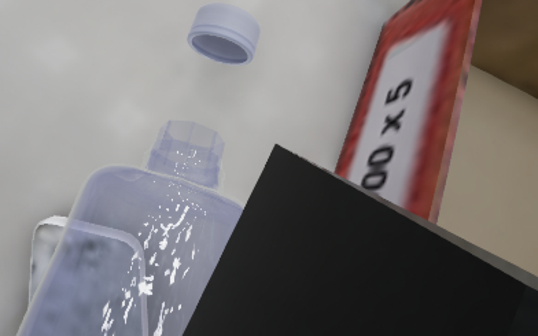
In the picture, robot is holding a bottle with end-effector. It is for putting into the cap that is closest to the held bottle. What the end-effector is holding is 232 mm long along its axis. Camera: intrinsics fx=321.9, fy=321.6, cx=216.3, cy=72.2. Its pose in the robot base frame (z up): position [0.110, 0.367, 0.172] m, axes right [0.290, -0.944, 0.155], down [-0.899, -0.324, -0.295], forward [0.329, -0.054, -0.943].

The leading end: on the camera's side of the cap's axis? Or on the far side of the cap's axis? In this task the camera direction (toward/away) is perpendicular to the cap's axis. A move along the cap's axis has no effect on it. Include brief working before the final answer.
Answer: Leading end at [192, 135], cap at [219, 50]
Gap along the axis ≈ 39.8 mm
Pushed straight in, it lands at [222, 44]
Its miss has a component of 5.6 px towards the camera
Scale that way ≈ 0.92 px/mm
Offset = 5.6 / 0.92 = 6.1 mm
Final answer: camera's side

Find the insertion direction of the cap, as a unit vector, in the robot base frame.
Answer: [1.00, 0.00, 0.00]

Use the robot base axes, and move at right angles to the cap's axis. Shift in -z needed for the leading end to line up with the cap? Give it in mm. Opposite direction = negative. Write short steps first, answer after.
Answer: Move right ≈ -0.4 mm, along [0.00, -1.00, 0.04]
Move away from the camera ≈ 6.1 mm, along [0.00, -0.04, -1.00]
z: -0.4 × 0.04 + 6.1 × -1.0 = -6.1 mm
Final answer: +6.1

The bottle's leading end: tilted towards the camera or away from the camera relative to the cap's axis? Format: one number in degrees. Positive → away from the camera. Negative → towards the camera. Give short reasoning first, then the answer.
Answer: If it were straight, the bottle would be seen about 83° from end-on
It's seen about 69° from end-on
Its back end leans 83 - 69 = 14° towards the camera, so its leading end points away from the camera
Final answer: +14

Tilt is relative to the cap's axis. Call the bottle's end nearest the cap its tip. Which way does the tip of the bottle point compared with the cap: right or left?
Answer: Left

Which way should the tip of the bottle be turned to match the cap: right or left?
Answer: Right

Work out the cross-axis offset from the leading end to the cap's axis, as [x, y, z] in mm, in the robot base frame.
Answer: [0.0, 0.1, -6.1]
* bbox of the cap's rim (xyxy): [191, 34, 247, 63]
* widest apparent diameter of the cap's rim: 59 px
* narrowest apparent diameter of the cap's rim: 23 px
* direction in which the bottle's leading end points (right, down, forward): [0.23, -0.81, 0.54]
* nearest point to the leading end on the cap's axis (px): [191, 136]
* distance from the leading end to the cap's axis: 6.1 mm
